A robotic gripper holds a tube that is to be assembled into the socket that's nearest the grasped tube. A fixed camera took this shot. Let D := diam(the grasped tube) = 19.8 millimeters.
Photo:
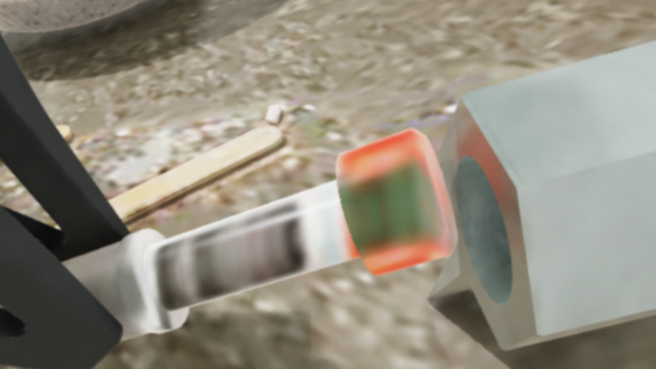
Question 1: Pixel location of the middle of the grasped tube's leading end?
(440, 188)

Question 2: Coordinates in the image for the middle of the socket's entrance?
(482, 231)

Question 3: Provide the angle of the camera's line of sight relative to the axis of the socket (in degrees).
75

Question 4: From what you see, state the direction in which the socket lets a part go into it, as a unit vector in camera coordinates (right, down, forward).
[0.96, -0.25, -0.10]

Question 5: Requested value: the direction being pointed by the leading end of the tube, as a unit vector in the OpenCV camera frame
[0.87, -0.26, -0.42]

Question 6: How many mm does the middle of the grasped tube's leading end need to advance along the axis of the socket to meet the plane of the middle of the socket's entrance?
4.1 mm

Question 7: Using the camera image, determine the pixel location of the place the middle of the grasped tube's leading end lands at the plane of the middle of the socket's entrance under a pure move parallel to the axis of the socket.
(468, 181)

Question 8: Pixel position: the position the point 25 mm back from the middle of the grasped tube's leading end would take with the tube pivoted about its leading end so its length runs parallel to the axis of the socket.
(278, 231)

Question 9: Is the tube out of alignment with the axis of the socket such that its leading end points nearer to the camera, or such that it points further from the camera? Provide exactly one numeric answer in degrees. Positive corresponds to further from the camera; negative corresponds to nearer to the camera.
-19

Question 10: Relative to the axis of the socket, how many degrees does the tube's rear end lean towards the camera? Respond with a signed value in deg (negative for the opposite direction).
-19

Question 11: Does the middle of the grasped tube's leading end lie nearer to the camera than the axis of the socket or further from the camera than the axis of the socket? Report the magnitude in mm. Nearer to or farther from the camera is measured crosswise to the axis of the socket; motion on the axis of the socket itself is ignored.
0.8 mm further

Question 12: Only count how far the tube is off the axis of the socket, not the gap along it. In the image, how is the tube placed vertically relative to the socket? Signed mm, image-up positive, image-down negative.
+7.6 mm

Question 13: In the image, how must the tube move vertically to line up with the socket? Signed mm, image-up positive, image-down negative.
-7.6 mm

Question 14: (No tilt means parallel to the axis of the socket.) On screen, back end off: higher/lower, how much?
Lower, 3°

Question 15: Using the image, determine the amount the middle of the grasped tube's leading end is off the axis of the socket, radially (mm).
7.7
